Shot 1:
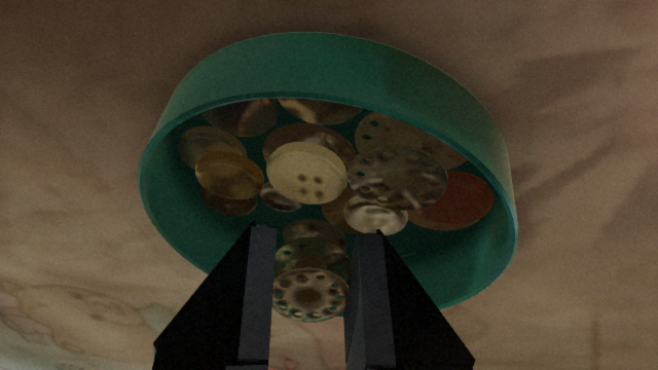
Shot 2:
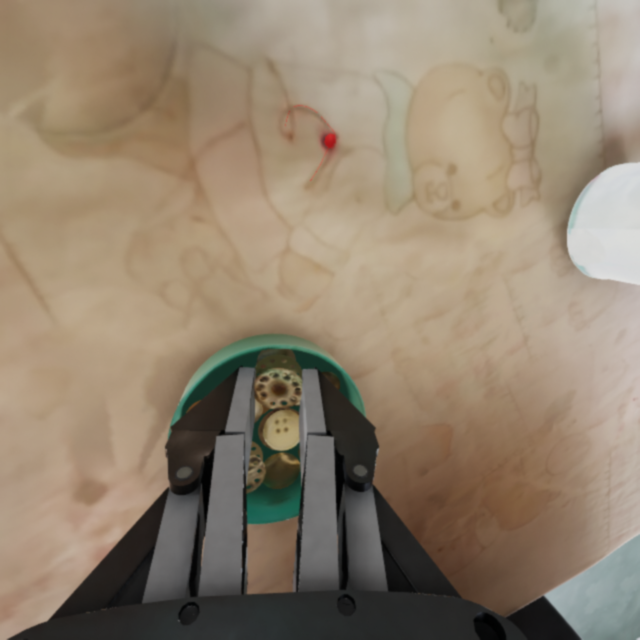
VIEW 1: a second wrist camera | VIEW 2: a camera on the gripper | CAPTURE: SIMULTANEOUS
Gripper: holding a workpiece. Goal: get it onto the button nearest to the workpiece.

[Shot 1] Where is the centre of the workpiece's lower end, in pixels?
[310, 264]
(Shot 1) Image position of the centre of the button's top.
[314, 243]
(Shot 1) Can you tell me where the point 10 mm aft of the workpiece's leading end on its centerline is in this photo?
[310, 293]
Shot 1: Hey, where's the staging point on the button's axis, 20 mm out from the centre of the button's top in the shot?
[300, 308]
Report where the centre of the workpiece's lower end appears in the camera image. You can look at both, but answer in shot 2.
[278, 374]
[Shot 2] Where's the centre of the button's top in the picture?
[276, 363]
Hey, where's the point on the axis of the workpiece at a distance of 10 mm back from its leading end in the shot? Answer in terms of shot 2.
[277, 388]
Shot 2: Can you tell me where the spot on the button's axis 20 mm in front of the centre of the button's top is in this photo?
[283, 381]
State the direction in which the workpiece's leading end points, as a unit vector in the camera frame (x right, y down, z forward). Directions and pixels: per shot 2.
[-0.08, -0.44, 0.89]
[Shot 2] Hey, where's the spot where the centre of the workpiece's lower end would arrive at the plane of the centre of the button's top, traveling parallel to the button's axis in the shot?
[275, 367]
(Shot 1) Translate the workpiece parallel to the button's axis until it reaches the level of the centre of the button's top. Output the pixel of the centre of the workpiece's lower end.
[315, 239]
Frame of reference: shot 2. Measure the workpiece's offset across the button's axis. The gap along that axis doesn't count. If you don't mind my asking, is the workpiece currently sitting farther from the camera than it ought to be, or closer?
farther
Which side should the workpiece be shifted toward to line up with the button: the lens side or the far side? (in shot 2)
the lens side
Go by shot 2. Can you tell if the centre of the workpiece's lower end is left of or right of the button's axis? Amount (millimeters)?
1.0 mm left
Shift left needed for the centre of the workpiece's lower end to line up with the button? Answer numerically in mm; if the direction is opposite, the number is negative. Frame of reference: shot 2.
-1.0
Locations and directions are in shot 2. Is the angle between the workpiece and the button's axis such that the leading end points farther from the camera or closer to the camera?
Closer
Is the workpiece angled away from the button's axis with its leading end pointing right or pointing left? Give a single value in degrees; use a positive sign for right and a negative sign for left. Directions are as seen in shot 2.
12.6
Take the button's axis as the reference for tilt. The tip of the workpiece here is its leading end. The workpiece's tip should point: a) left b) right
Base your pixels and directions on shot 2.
a
